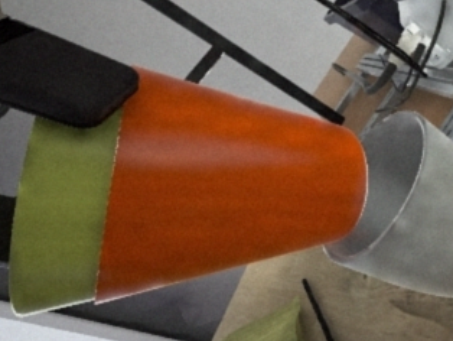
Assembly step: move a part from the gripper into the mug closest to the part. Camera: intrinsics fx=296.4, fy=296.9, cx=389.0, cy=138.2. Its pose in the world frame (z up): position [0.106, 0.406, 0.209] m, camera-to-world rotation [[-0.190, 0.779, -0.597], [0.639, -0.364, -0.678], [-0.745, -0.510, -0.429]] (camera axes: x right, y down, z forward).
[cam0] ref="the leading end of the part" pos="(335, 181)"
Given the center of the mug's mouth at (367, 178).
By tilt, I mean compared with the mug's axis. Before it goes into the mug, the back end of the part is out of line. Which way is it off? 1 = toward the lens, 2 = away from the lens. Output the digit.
1

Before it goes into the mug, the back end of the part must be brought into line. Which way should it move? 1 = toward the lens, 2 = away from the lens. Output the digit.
2

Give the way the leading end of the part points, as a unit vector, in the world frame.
[-0.45, -0.01, -0.89]

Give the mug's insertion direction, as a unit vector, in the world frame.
[0.00, 0.00, -1.00]

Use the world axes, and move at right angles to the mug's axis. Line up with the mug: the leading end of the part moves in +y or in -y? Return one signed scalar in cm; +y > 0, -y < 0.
0.31

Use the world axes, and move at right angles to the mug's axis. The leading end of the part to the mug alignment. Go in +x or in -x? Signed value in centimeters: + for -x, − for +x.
0.97

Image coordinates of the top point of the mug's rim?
(404, 113)

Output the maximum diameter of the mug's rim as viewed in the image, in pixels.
159 px

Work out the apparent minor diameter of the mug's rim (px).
71 px

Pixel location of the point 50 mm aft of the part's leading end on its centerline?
(233, 179)

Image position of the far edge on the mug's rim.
(343, 166)

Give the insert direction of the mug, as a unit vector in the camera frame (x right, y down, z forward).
[0.75, 0.51, 0.43]

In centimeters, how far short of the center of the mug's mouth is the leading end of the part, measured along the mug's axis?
1.66 cm

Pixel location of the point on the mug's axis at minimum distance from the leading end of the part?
(344, 164)

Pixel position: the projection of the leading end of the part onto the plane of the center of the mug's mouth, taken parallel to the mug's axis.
(360, 195)
